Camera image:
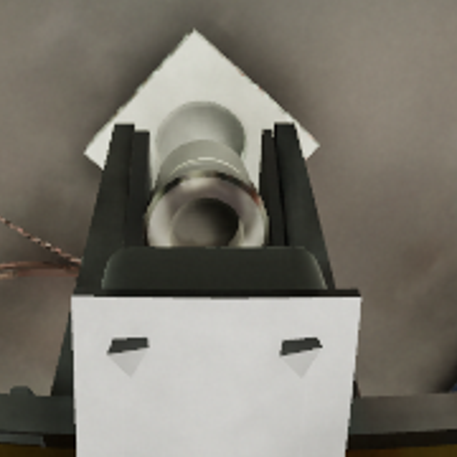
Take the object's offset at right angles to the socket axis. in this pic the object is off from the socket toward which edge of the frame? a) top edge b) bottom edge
b
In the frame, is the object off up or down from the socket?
down
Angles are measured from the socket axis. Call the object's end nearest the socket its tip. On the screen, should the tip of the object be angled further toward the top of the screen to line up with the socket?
Yes
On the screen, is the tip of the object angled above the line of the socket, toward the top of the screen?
No
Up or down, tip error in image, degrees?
Down 2°
